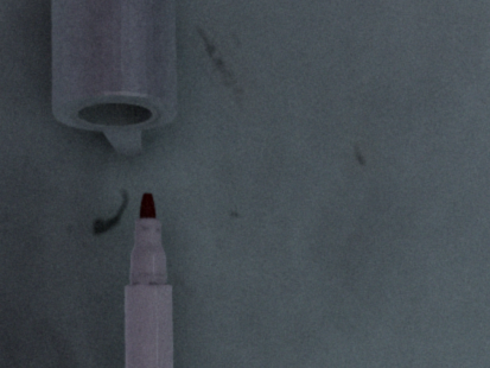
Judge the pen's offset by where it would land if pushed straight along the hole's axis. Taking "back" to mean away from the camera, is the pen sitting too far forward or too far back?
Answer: too far back
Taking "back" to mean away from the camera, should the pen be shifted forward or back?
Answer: forward
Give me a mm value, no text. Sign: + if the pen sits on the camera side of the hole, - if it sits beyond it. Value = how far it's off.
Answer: -2.3
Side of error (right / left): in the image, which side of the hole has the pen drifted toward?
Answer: Right
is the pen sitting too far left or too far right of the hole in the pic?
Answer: too far right
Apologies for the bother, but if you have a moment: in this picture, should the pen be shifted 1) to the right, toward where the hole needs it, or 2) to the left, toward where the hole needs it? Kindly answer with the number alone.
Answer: 2
